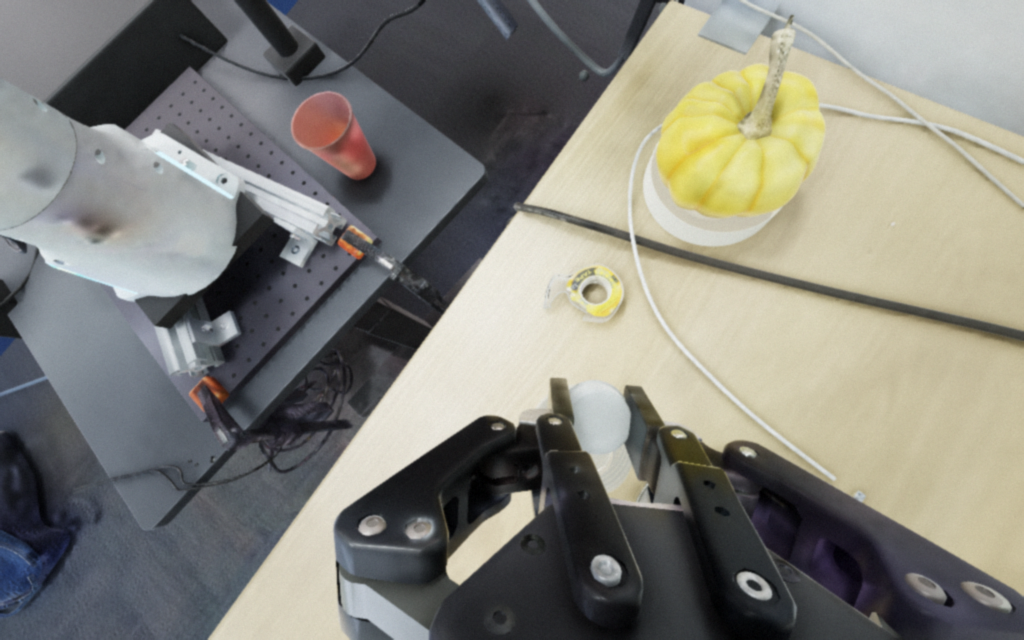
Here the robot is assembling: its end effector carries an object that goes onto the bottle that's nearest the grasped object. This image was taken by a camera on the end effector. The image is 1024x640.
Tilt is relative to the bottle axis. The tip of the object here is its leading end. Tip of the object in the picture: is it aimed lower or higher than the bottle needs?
higher

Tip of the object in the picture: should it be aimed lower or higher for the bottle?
lower

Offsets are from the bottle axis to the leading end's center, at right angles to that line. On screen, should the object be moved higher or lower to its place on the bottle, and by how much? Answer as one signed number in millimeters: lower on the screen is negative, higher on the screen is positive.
-17.3 mm

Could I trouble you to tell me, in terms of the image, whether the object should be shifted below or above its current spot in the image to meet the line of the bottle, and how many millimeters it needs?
Below, 17.3 mm

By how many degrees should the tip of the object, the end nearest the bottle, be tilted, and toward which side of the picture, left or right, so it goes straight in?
4° to the right
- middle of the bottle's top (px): (584, 448)
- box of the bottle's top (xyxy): [558, 421, 611, 476]
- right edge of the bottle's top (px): (611, 448)
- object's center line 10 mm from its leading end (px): (597, 420)
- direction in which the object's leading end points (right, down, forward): [0.06, -0.05, 1.00]
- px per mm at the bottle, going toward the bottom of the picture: 2.2
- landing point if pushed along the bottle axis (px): (590, 411)
